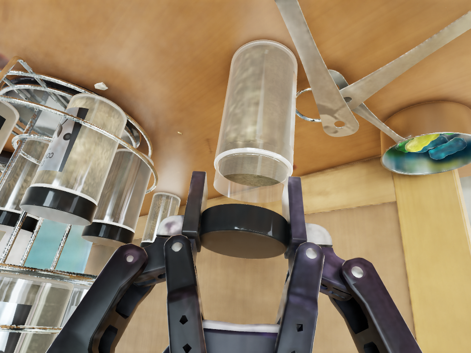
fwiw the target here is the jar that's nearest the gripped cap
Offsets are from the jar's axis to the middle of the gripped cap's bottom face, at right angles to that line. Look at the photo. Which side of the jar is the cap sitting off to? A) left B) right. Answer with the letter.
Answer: A

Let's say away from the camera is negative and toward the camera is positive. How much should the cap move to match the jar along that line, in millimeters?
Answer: +2 mm

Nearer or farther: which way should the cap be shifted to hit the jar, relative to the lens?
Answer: Nearer

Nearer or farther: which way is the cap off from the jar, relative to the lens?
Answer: Farther

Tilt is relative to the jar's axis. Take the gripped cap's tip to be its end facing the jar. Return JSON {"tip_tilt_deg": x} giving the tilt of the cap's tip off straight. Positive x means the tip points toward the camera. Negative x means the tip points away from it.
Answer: {"tip_tilt_deg": -6}

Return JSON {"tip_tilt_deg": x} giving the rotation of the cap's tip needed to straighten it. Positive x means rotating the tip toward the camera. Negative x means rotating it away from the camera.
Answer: {"tip_tilt_deg": 6}

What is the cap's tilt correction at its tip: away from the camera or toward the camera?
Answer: The tip needs 6° toward the camera.
